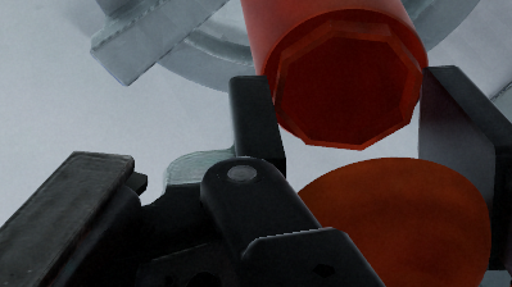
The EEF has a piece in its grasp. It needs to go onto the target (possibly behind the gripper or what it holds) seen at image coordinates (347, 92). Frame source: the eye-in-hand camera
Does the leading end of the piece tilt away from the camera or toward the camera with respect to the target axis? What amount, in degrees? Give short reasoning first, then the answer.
If it were straight, the piece would be seen about 45° from end-on
It's seen about 48° from end-on
Its tail end leans 48 - 45 = 3° away from the camera, so its leading end points toward the camera
=> toward, 3°
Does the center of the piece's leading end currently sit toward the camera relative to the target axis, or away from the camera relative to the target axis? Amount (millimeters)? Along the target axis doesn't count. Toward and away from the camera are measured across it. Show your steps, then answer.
Leading end at [378, 235], target at [347, 92]
Gap along the axis ≈ 34.6 mm
Pushed straight on, it lands at [349, 110]
Its miss has a component of 18.2 px away from the camera
Scale that way ≈ 4.12 px/mm
Offset = 18.2 / 4.12 = 4.4 mm
=> away, 4.4 mm
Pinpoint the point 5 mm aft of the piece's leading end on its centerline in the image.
[385, 259]
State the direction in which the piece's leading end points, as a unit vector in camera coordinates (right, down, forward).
[0.00, -0.53, 0.85]
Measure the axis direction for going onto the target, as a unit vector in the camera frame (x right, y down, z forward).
[0.05, -0.48, 0.87]
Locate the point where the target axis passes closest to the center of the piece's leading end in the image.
[376, 215]
